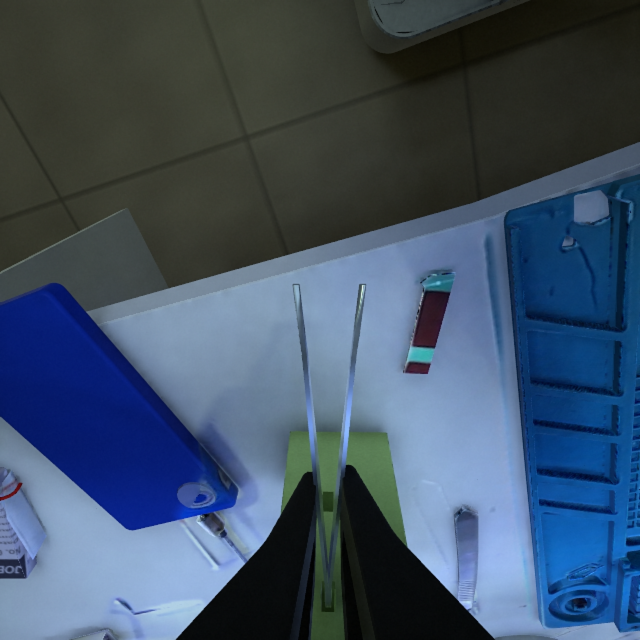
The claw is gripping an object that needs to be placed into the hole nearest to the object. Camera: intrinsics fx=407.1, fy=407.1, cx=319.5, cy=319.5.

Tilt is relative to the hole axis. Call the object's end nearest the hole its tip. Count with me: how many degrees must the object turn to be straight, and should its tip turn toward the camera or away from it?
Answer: 4 degrees, toward the camera.

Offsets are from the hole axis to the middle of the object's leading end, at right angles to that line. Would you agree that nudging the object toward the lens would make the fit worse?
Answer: Yes

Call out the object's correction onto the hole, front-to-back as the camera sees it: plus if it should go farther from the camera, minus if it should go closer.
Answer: +1.6 mm
